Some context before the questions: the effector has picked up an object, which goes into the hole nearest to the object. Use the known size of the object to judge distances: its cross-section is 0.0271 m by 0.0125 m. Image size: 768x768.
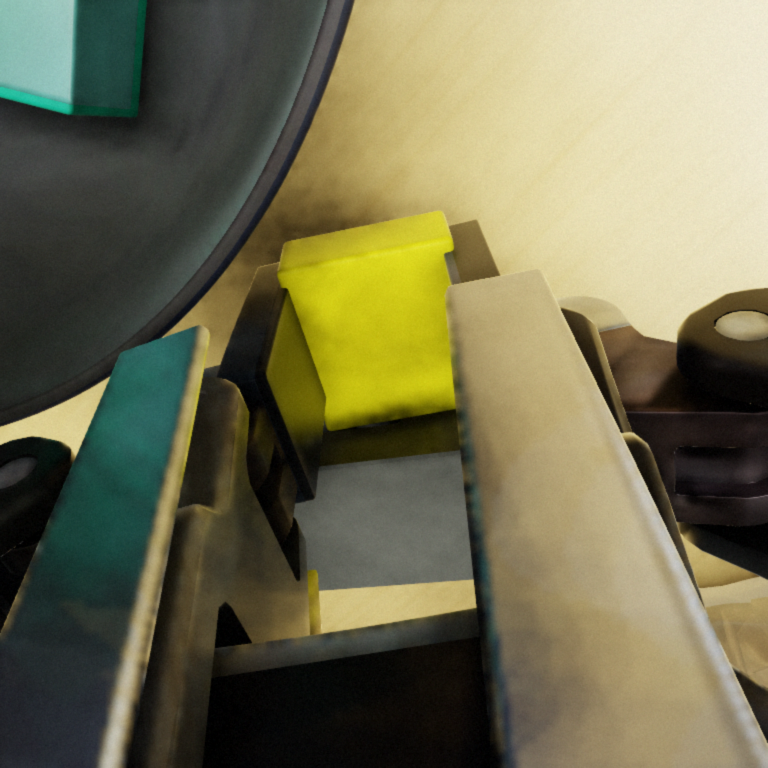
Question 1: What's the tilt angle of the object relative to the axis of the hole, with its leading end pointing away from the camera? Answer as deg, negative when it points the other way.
10.8

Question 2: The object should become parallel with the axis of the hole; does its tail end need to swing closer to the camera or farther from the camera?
Farther

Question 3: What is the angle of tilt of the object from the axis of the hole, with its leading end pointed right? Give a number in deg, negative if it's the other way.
0.7

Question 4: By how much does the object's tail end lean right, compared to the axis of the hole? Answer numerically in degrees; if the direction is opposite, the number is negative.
-0.7

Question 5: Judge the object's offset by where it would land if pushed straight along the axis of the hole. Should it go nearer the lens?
No

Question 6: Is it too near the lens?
Yes

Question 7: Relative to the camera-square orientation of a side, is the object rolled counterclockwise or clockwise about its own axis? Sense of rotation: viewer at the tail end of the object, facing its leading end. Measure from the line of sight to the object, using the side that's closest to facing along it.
Clockwise

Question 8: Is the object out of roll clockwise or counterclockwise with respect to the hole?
Counterclockwise

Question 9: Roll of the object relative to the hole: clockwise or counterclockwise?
Counterclockwise

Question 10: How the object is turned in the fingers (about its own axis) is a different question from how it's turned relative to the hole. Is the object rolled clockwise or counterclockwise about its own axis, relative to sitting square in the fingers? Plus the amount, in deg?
0.7 degrees counterclockwise
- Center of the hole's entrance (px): (329, 413)
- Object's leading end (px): (399, 400)
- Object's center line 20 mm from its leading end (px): (378, 305)
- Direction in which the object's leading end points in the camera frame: [0.19, 0.80, 0.56]
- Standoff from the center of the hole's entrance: 2.0 mm
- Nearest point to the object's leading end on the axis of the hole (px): (326, 404)
